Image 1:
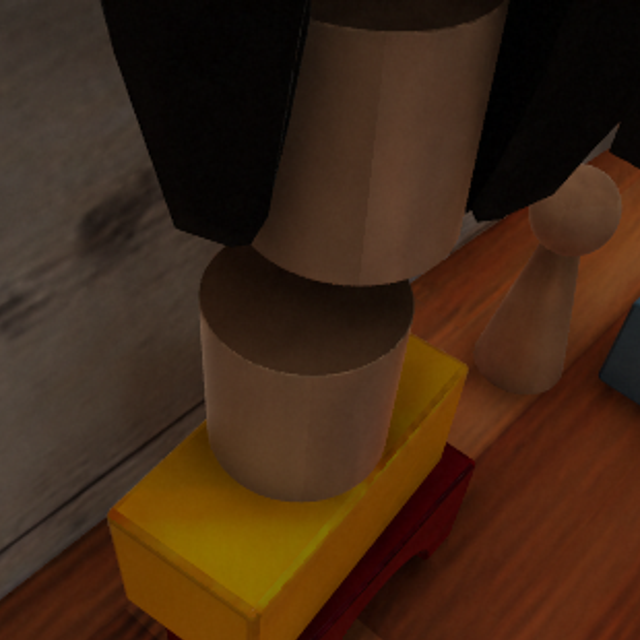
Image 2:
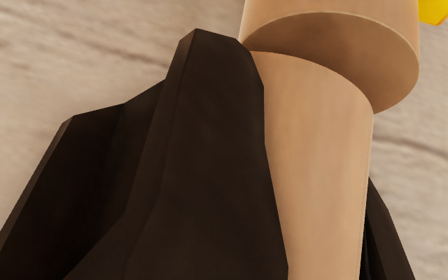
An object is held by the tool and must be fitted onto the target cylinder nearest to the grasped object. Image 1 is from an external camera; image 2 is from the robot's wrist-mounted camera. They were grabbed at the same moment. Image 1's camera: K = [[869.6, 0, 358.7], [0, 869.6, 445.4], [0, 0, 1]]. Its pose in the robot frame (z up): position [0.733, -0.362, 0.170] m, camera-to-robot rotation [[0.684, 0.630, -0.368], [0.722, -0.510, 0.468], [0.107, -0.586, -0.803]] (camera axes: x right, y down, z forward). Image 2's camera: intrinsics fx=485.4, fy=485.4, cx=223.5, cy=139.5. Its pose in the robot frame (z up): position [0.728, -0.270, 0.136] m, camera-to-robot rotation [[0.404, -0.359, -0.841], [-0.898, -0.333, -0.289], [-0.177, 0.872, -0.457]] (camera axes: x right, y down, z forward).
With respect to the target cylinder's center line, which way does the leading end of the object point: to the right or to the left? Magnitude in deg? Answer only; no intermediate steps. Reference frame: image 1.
Right, 2°
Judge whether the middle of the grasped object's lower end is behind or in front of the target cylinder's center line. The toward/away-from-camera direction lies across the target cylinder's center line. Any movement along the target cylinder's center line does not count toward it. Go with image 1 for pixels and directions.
Behind
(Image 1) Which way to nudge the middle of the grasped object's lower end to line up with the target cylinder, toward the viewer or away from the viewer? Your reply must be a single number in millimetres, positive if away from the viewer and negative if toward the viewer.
-6
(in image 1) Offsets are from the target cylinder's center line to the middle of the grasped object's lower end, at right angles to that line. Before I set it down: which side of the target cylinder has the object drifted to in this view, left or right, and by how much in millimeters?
Right, 4 millimeters
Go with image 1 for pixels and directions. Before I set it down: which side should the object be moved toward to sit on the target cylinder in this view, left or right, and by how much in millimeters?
Left, 4 millimeters
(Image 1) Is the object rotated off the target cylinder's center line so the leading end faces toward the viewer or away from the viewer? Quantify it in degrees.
Toward, 3°
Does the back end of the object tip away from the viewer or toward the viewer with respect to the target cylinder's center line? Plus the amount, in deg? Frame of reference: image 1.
Away, 3°
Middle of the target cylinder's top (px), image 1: (308,293)
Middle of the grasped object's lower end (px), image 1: (349,213)
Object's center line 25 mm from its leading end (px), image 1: (366,15)
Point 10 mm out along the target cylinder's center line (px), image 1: (312,233)
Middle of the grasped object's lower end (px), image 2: (272,109)
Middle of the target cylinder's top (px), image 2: (323,75)
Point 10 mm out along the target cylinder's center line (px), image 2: (317,130)
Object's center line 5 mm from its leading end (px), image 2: (266,139)
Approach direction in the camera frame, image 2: [0.18, -0.87, 0.46]
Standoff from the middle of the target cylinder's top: 9 mm
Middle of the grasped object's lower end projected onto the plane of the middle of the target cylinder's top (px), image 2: (279,61)
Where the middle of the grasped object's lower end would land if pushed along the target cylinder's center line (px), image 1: (342,265)
